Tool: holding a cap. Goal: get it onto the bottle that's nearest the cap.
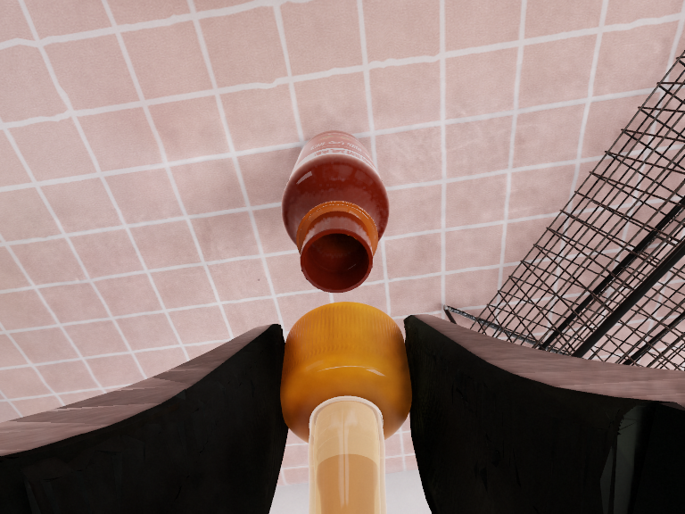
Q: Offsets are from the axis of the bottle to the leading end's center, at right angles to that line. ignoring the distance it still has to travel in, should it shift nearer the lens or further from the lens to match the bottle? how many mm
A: nearer the lens, 10.6 mm
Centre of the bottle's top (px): (336,262)
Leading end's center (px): (344,349)
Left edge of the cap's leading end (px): (285,351)
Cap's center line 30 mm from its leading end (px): (350,458)
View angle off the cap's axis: 43°
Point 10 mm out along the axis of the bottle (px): (337,278)
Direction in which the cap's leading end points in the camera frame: [-0.03, -0.46, 0.89]
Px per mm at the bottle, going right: 3.0

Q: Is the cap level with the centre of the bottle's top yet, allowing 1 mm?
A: No
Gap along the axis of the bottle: 30.0 mm
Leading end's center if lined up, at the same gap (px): (337,318)
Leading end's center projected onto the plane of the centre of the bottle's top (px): (342,289)
